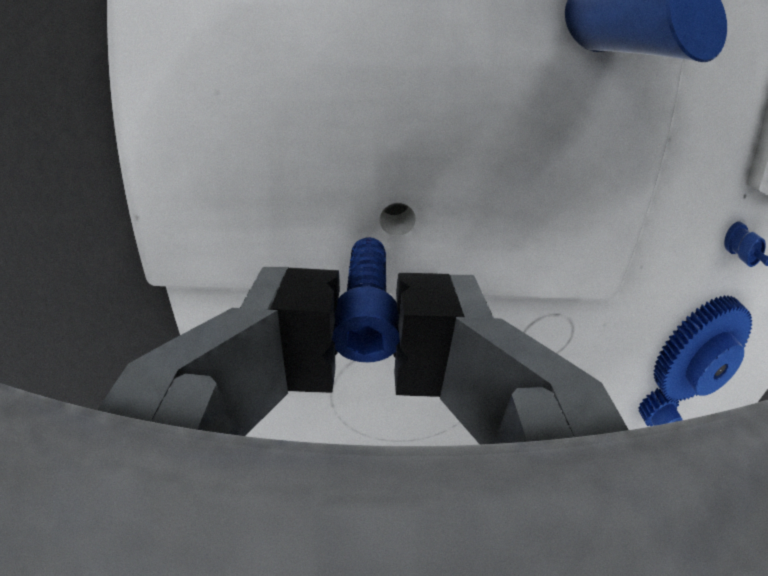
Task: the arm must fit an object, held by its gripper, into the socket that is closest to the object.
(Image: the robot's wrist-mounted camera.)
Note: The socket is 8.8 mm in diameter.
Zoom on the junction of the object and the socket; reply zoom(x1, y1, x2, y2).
zoom(290, 190, 470, 370)
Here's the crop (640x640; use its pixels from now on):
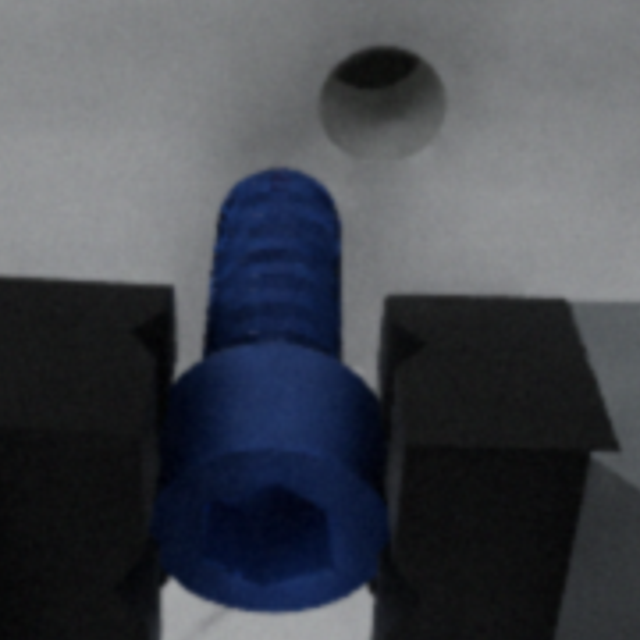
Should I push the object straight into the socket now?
Not yet. Tilt the object's rear end 6° toward the camera, pivoting on its leading end. Shift the object 8 mm right and 4 mm toward the camera. Then guide it straight in.
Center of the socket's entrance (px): [382, 107]
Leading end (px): [280, 219]
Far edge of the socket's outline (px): [386, 163]
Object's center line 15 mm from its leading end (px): [275, 364]
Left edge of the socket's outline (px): [319, 111]
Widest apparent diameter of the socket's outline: 125 px
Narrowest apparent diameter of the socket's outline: 114 px
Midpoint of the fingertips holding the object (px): [276, 384]
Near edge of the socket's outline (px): [379, 48]
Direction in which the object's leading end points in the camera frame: [-0.01, -0.64, 0.77]
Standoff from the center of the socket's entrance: 8 mm
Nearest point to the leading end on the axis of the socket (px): [391, 157]
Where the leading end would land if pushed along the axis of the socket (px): [280, 165]
